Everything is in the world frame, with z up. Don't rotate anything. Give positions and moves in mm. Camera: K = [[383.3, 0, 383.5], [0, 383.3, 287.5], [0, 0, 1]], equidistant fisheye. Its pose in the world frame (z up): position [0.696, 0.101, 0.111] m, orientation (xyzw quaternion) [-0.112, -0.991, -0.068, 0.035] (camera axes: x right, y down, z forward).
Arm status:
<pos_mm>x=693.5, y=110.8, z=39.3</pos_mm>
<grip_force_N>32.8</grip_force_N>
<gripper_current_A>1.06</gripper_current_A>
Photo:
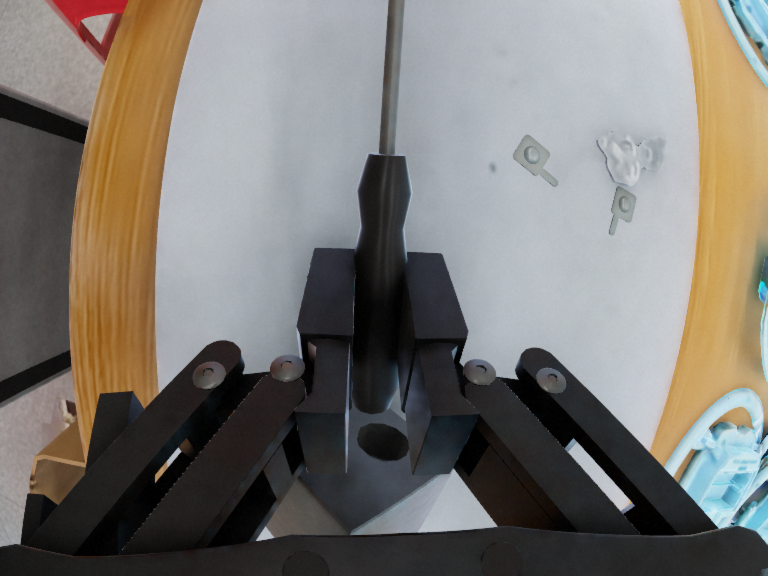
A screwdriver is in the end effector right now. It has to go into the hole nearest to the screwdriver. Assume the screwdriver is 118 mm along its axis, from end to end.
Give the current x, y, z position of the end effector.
x=693.5, y=110.8, z=39.3
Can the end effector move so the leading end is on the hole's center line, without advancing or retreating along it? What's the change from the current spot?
x=-5.0, y=2.1, z=-1.4
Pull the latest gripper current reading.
1.06 A
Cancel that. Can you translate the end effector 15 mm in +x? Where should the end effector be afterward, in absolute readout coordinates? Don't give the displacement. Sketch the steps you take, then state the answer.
Now at x=693.5, y=110.8, z=39.3
Move by x=15.0, y=0.0, z=0.0
x: 693.5 + 15.0 = 708.5
y: 110.8 + 0.0 = 110.8
z: 39.3 + 0.0 = 39.3
Answer: x=708.5, y=110.8, z=39.3
